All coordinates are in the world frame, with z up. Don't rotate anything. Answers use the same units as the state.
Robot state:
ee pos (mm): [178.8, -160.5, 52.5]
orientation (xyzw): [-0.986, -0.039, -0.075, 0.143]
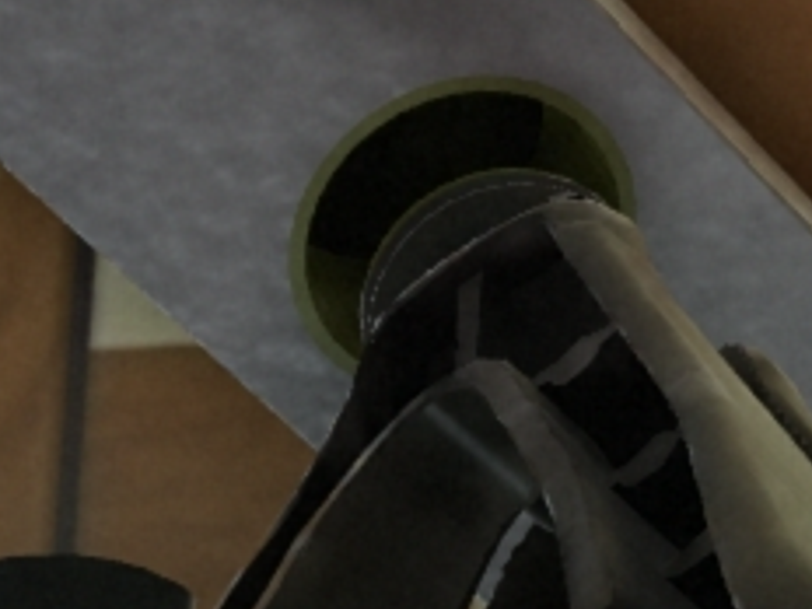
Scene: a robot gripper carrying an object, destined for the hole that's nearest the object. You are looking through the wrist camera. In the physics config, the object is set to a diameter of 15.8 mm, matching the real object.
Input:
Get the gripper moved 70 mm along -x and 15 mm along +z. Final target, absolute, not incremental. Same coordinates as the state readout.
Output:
[108.8, -160.5, 67.5]
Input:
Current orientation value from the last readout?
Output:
[-0.986, -0.039, -0.075, 0.143]
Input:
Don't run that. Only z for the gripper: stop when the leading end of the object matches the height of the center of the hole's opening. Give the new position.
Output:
[178.8, -160.5, 49.5]
